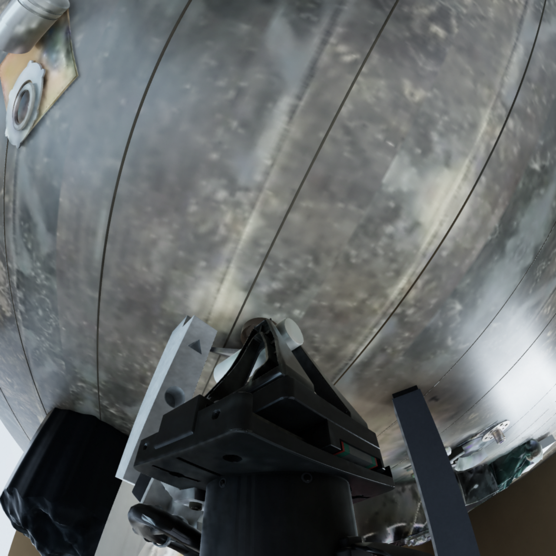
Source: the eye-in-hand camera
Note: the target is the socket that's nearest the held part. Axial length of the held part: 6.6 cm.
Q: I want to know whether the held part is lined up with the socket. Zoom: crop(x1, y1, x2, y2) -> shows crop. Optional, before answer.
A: crop(120, 290, 340, 510)
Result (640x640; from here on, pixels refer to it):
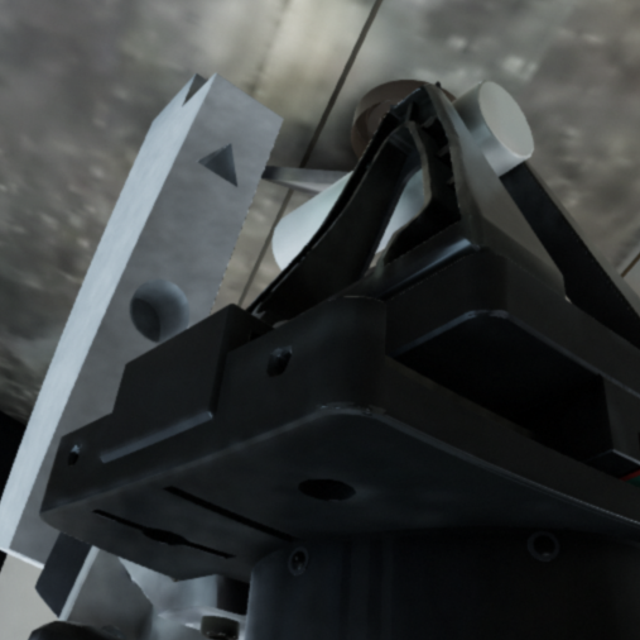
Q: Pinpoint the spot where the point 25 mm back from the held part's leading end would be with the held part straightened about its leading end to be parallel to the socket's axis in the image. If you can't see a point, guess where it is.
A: [357, 218]
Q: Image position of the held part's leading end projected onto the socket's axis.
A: [281, 239]
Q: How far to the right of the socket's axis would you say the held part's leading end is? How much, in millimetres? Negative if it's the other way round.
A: 5.8
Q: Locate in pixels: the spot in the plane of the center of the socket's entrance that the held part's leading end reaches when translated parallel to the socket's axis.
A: [176, 319]
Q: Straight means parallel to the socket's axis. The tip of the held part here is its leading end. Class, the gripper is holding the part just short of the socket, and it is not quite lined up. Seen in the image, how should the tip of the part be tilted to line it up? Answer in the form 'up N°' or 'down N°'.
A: up 9°
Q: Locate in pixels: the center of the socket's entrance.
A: [160, 310]
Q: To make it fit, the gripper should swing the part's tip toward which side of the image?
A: Right
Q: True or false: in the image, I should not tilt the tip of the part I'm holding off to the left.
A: True
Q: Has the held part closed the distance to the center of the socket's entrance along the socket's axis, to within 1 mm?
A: no
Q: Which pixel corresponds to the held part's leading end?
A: [300, 251]
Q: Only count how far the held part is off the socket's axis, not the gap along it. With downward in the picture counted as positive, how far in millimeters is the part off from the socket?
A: +1.3 mm
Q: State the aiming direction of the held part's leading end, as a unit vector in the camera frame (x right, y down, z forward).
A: [-0.75, 0.57, 0.33]
